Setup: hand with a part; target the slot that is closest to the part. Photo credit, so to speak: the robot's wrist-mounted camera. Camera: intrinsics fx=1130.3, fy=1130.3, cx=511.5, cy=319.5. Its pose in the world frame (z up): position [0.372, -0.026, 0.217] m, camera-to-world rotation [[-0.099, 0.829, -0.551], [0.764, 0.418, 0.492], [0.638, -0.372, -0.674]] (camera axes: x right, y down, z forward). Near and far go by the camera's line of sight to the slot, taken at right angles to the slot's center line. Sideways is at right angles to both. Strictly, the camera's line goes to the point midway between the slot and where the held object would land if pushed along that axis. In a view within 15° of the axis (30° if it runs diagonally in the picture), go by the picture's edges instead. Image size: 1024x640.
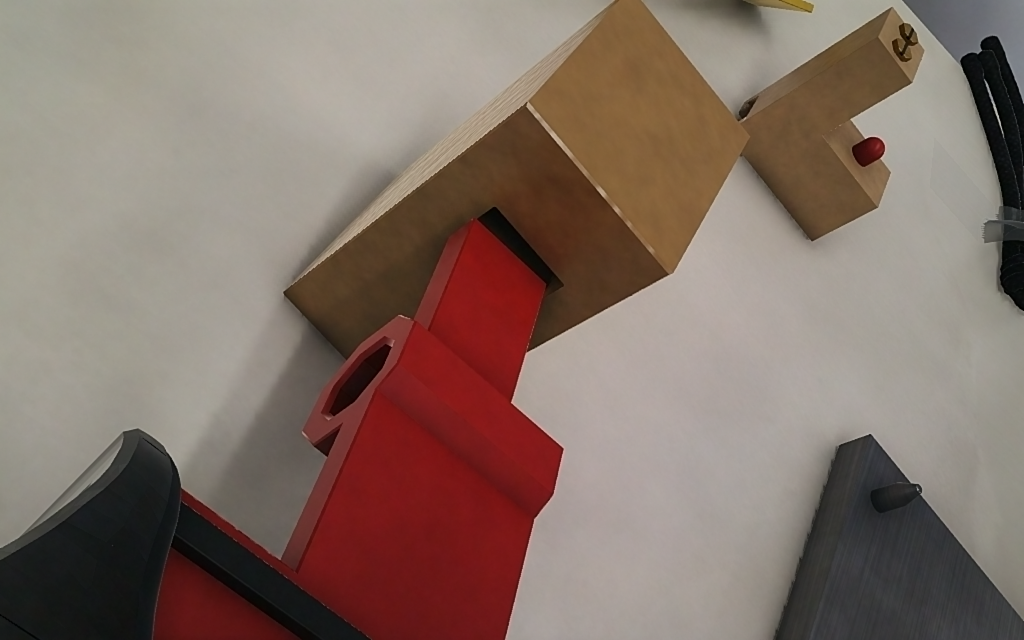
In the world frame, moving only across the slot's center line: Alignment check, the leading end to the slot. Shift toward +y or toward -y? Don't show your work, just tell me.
+y
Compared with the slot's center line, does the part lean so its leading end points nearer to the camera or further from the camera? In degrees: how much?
further, 7 degrees
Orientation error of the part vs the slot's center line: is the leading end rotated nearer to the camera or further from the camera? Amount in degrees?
further, 7 degrees
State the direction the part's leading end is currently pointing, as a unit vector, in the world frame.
[-0.95, 0.27, -0.16]
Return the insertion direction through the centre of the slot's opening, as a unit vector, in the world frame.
[-0.91, 0.42, 0.00]
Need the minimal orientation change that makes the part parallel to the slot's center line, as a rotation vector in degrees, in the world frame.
[4, 8, -9]
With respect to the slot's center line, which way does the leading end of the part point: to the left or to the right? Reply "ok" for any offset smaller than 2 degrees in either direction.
left
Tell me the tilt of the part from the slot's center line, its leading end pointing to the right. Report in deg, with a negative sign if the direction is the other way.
-11
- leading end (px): [498, 260]
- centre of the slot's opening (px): [516, 255]
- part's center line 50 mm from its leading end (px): [425, 462]
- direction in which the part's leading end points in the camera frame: [0.20, -0.61, 0.77]
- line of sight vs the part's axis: 37 degrees
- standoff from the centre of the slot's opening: 3.5 mm
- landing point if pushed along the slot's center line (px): [506, 250]
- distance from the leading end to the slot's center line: 2.0 mm
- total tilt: 13 degrees
